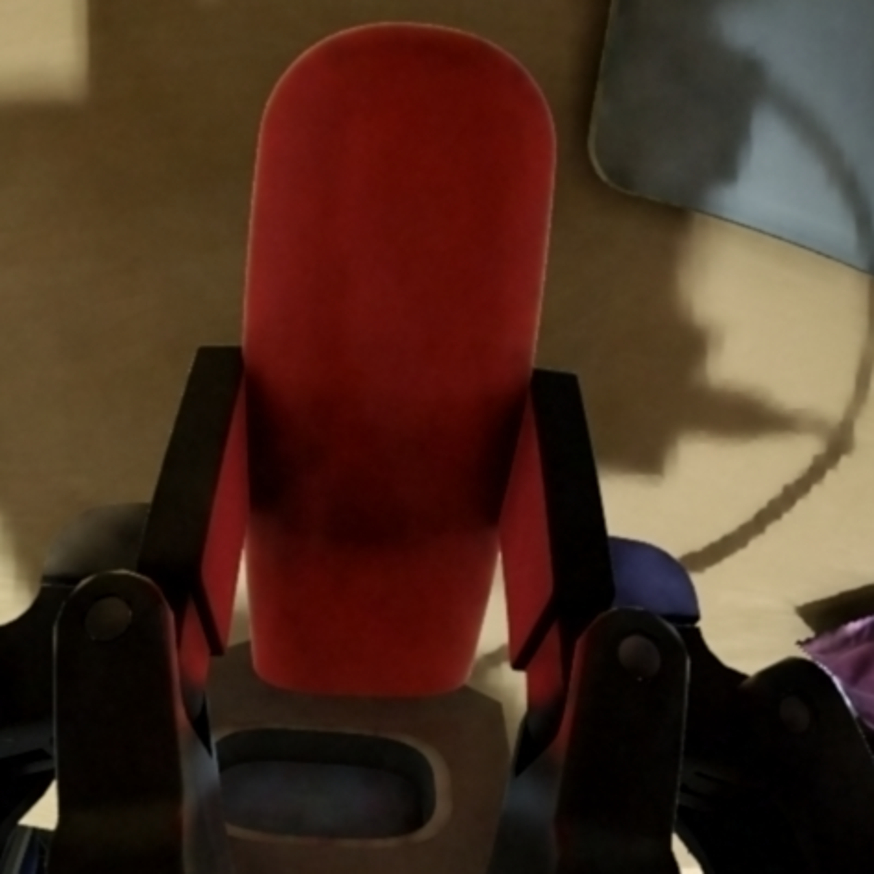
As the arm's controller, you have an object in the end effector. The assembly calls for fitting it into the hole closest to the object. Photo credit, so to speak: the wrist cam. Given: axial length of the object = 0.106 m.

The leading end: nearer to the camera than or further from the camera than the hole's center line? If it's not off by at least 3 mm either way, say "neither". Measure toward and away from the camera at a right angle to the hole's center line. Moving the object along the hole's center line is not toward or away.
Further
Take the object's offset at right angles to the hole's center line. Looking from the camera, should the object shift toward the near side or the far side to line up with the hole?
Near side
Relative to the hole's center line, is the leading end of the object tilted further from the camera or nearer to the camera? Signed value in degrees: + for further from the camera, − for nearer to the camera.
1
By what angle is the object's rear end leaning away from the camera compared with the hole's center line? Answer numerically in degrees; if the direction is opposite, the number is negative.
-1
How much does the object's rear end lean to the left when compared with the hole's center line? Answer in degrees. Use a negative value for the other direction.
4
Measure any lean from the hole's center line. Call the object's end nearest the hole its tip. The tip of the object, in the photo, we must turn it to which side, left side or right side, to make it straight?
left
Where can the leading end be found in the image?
(362, 656)
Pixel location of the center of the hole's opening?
(320, 781)
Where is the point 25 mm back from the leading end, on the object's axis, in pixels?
(370, 559)
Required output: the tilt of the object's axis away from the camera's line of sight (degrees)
41
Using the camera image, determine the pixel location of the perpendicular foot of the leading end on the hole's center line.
(328, 723)
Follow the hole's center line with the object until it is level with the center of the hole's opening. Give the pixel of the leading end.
(351, 718)
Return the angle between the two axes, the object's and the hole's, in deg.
4
